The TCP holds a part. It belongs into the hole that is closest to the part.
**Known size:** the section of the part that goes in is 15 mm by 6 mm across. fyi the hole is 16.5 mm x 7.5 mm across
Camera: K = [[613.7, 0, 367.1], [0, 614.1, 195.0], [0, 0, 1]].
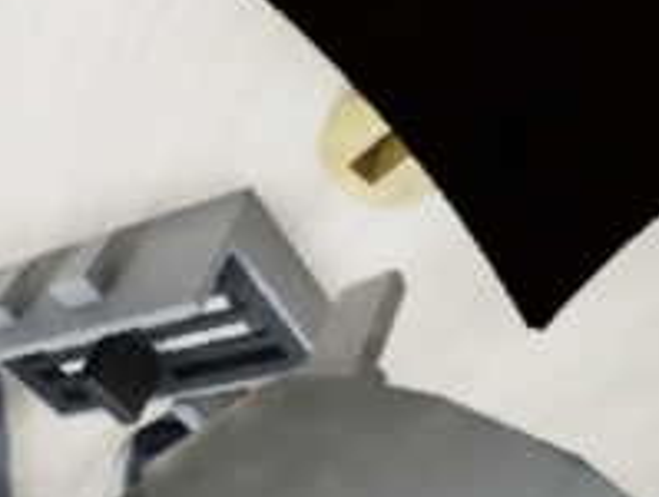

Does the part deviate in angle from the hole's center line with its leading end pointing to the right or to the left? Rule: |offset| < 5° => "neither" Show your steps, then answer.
Leading end at [378, 277]
10 mm back along its center line: [358, 322]
If it were straight, that would be at [369, 323]
The difference has a component of 11.2 px to the left
At about 6.45 px/mm, that's 11.2 / 6.45 = 1.7 mm
Its back end leans asin(1.7 / 10) = 10° that way, so its leading end points to the right
So: Right

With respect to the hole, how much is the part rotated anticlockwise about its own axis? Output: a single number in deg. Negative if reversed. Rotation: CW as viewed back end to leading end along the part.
-8

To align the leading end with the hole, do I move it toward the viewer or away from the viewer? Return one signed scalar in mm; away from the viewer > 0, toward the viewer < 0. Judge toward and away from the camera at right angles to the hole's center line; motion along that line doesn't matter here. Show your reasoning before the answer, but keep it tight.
Leading end at [378, 277], hole at [384, 155]
Gap along the axis ≈ 37.9 mm
Pushed straight in, it lands at [399, 152]
Its miss has a component of 6.0 px toward the viewer
Scale that way ≈ 3.82 px/mm
Offset = 6.0 / 3.82 = 1.6 mm
So: +1.6

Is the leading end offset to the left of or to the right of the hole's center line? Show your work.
Leading end at [378, 277], hole at [384, 155]
Gap along the axis ≈ 37.9 mm
Pushed straight in, it lands at [399, 152]
Its miss has a component of 14.6 px to the right
Scale that way ≈ 4.62 px/mm
Offset = 14.6 / 4.62 = 3.2 mm
So: Right
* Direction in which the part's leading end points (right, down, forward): [0.31, -0.59, 0.75]
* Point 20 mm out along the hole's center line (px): [372, 213]
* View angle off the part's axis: 48°
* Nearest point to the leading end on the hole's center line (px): [358, 280]
